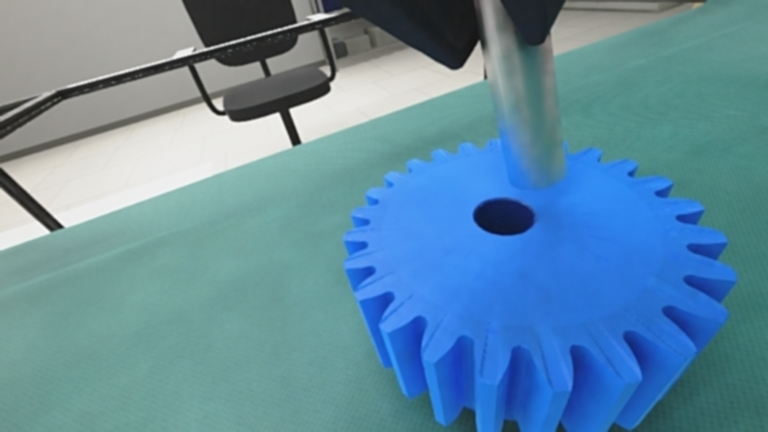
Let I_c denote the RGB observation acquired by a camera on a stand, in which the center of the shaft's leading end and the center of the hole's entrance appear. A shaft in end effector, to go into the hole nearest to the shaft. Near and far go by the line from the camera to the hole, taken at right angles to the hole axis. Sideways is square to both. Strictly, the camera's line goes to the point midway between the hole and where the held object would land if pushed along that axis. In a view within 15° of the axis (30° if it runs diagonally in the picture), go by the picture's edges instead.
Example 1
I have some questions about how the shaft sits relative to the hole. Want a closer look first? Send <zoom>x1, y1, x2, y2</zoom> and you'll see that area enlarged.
<zoom>400, 0, 720, 320</zoom>
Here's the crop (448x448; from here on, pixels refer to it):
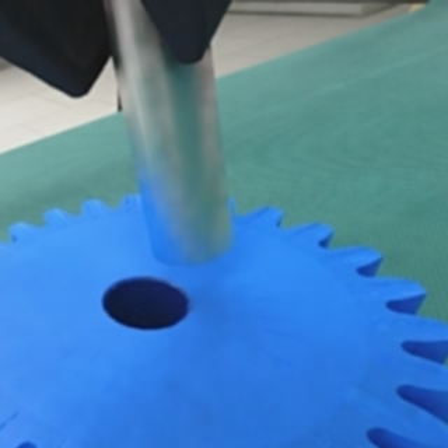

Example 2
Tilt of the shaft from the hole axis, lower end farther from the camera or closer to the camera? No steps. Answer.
Closer

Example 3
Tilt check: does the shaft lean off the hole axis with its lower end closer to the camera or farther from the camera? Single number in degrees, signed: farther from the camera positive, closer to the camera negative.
-7

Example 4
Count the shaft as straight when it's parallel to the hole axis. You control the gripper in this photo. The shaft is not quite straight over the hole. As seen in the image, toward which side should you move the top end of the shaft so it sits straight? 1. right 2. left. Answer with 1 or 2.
1

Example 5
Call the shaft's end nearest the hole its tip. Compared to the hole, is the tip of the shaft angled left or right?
Right.

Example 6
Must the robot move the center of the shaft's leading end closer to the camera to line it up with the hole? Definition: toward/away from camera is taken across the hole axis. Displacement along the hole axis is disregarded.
Yes

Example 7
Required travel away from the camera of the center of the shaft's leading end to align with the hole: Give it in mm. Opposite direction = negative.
-4.0

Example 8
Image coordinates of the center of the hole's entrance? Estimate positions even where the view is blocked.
[145, 301]

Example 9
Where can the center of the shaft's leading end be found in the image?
[192, 249]

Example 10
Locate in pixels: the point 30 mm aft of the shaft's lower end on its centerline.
[159, 51]

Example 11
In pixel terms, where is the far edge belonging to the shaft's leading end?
[193, 233]

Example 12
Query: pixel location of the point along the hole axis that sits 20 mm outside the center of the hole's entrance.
[151, 196]

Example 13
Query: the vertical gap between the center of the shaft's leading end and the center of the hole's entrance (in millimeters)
8.4 mm

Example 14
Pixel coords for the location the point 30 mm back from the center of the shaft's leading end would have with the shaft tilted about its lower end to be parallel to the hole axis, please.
[219, 42]

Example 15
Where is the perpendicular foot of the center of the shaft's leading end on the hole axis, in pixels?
[147, 261]

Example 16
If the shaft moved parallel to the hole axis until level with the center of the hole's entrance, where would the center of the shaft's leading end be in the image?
[187, 289]
